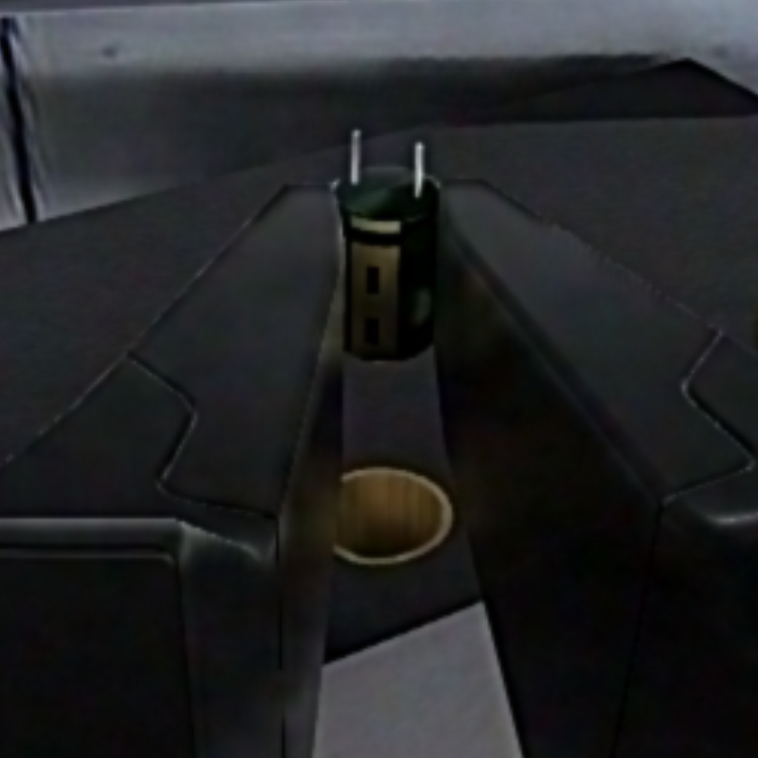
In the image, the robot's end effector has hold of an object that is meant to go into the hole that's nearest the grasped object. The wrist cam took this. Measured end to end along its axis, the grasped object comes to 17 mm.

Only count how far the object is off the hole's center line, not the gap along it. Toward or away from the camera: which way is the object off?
Toward the camera

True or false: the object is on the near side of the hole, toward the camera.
True
